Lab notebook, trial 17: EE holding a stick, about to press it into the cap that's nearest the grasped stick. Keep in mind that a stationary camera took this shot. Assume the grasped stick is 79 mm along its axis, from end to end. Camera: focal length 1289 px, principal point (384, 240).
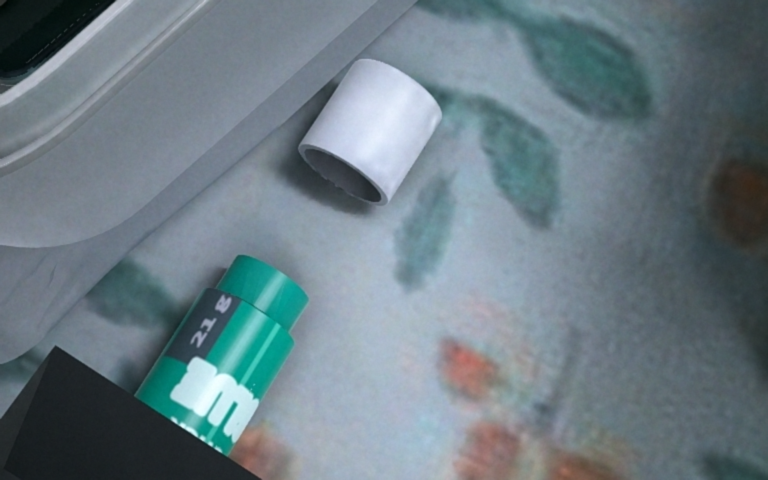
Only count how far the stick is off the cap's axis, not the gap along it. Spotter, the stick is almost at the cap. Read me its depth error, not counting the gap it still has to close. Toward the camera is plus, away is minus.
-3.1 mm
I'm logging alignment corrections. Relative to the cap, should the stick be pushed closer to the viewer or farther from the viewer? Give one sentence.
It should be pushed closer to the viewer.
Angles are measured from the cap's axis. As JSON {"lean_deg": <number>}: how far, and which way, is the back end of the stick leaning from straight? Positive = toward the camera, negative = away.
{"lean_deg": 6}
